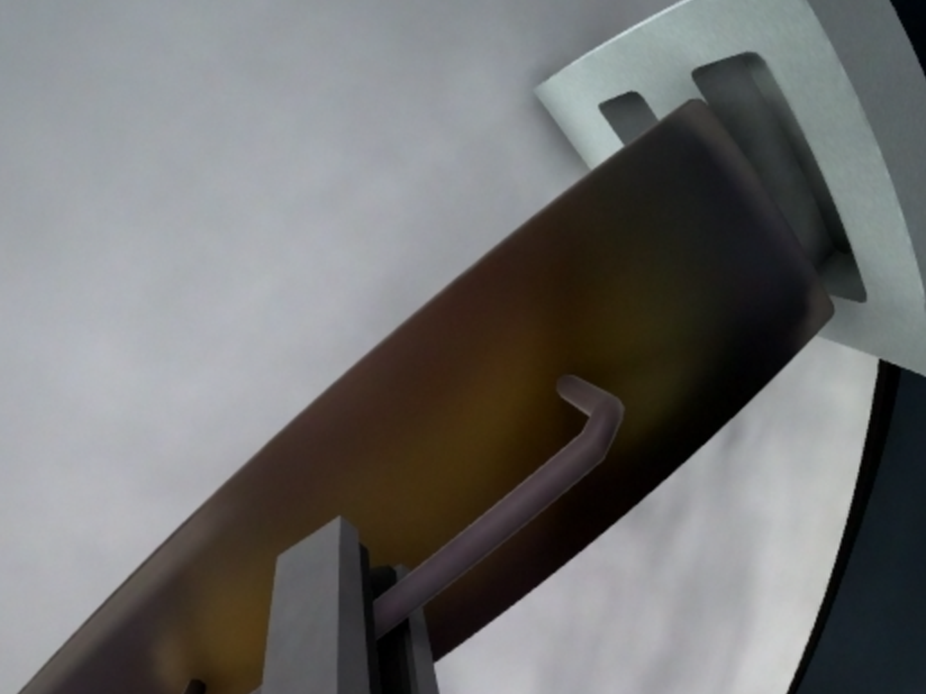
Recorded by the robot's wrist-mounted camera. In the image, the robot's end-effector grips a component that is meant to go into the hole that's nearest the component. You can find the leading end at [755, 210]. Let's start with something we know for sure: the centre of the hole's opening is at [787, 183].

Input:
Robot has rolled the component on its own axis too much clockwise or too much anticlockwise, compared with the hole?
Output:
anticlockwise
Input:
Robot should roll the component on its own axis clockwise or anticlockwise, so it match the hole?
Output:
clockwise
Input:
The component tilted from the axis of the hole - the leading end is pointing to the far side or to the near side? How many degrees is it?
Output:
1 degree to the far side
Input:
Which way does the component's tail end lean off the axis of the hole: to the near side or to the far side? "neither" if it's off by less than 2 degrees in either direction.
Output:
neither
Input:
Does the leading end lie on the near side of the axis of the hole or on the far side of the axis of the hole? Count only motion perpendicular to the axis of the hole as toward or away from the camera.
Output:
Far side
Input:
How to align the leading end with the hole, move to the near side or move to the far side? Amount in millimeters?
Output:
7.4 mm to the near side
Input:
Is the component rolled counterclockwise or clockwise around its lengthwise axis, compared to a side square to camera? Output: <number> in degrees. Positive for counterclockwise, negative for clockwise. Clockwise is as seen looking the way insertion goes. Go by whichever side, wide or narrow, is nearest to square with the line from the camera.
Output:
-14
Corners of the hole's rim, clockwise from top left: [686, 70], [757, 48], [870, 305], [799, 287]
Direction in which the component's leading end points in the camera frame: [0.76, -0.64, -0.15]
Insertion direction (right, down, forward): [0.76, -0.63, -0.17]
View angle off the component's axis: 54 degrees
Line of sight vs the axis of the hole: 51 degrees
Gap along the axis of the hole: 7.6 mm
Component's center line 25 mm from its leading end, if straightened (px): [687, 268]
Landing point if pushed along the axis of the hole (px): [773, 194]
